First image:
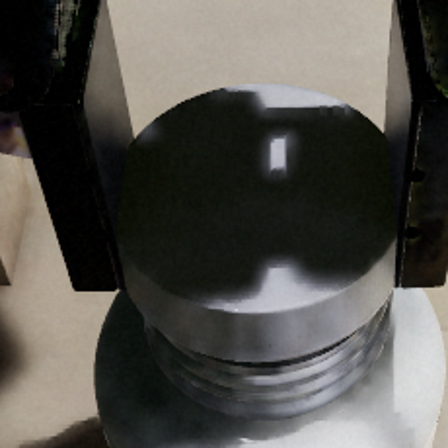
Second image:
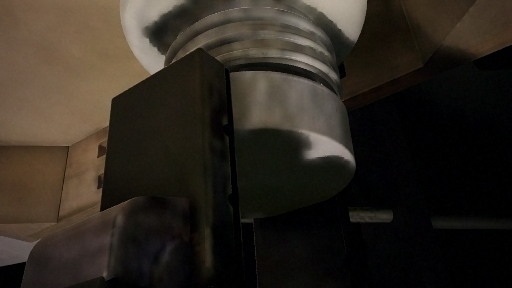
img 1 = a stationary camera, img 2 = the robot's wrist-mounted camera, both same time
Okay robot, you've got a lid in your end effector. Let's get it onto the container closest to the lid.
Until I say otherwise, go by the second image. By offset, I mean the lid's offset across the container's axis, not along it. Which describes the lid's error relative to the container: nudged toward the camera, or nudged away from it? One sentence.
It's nudged away from the camera.
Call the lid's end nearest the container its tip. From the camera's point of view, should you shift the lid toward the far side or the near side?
The near side
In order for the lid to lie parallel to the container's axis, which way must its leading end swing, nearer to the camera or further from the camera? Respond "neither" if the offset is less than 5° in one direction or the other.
neither
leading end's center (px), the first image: (262, 237)
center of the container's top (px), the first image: (267, 259)
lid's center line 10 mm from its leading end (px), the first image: (259, 191)
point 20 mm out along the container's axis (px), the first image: (262, 168)
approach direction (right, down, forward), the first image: [-0.01, 0.66, 0.75]
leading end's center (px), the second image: (248, 132)
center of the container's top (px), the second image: (255, 117)
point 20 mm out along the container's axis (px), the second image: (264, 209)
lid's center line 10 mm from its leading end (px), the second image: (252, 177)
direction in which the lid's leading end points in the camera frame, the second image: [-0.07, -0.87, 0.49]
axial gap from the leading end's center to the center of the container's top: 2.3 mm
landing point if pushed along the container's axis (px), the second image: (248, 123)
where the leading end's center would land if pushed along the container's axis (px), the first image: (262, 246)
